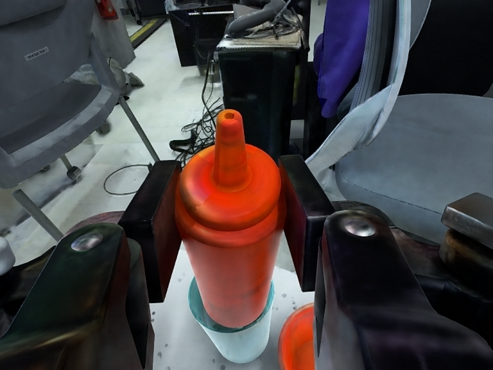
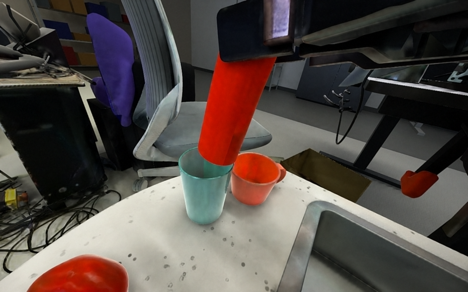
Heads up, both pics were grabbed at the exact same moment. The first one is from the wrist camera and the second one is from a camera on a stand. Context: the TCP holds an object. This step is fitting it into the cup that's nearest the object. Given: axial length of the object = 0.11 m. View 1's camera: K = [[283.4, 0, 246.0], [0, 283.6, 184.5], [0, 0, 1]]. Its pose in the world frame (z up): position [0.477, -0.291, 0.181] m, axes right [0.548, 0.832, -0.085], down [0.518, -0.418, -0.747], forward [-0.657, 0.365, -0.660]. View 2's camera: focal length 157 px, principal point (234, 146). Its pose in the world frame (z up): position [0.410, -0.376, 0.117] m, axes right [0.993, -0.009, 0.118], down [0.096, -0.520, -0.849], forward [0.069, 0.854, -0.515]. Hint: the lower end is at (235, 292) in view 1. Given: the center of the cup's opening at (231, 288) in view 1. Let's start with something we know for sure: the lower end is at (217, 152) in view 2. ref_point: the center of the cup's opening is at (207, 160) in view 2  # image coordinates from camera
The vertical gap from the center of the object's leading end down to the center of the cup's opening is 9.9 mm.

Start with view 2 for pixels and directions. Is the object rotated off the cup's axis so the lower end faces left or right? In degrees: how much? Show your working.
Lower end at (217, 152)
50 mm back along its center line: (240, 96)
If it were straight, that would be at (222, 91)
The difference has a component of 18.5 px right
At about 1.46 px/mm, that's 18.5 / 1.46 = 12.7 mm
Its top leans asin(12.7 / 50) = 15° that way, so its lower end points left
So: left, 15 degrees
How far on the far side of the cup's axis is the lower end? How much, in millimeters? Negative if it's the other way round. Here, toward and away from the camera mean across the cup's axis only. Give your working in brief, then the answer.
View 2: lower end at (217, 152), cup at (207, 160)
View 1: lower end at (235, 292), cup at (231, 288)
Let g be the gap along the axis, d the offset away from view 2's camera, and s the offset to the right in view 2
s ≈ 8.1 mm
In view 2 it looks 6.7 mm out along the axis: 0.8 g + 0.6 d - 0.02 s = 6.7
In view 1 it looks 1.6 mm across the axis (right is positive): 0.92 d + 0.39 s = 1.6
Solving: g = 9.8 mm, d = -1.7 mm
So: -1.7
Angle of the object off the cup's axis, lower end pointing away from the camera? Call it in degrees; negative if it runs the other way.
2
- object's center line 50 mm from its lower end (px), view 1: (236, 255)
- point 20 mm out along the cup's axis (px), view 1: (226, 269)
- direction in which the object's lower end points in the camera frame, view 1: [-0.04, 0.58, 0.81]
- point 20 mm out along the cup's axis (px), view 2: (208, 140)
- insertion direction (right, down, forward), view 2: [-0.12, 0.85, 0.52]
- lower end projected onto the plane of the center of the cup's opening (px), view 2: (216, 161)
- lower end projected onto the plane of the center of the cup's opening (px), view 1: (237, 301)
